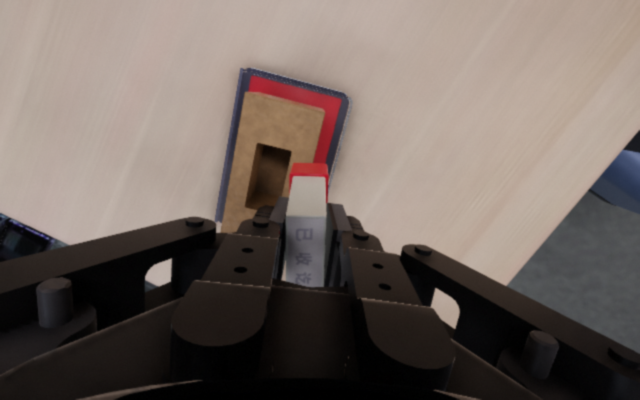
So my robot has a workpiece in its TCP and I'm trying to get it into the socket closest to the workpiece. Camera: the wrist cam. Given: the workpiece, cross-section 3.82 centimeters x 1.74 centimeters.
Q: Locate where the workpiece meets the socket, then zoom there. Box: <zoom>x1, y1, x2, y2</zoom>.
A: <zoom>180, 80, 380, 280</zoom>
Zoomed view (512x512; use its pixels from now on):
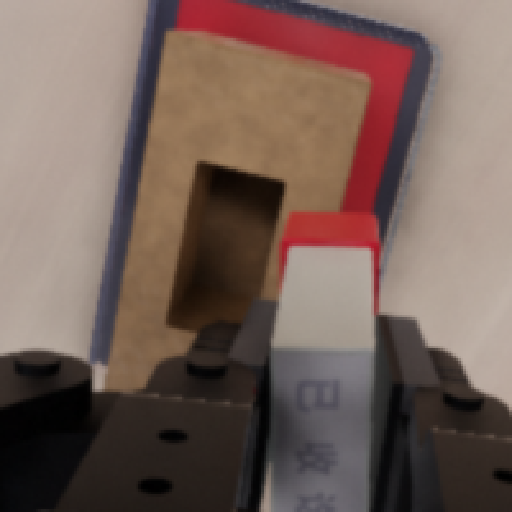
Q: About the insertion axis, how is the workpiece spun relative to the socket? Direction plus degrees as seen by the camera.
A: CCW 12°
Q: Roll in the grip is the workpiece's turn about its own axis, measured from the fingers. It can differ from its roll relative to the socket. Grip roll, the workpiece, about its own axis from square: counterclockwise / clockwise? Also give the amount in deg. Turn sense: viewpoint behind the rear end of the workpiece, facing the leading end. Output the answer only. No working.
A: Counterclockwise, 6°
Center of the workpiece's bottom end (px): (330, 303)
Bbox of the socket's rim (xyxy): [164, 160, 286, 345]
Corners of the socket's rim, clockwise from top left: (196, 160), (286, 181), (249, 345), (164, 326)
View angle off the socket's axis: 16°
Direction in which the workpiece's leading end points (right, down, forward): [-0.01, -0.33, 0.95]
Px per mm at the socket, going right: 4.1
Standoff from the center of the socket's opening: 34.8 mm
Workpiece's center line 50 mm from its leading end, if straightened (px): (326, 404)
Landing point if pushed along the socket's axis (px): (332, 261)
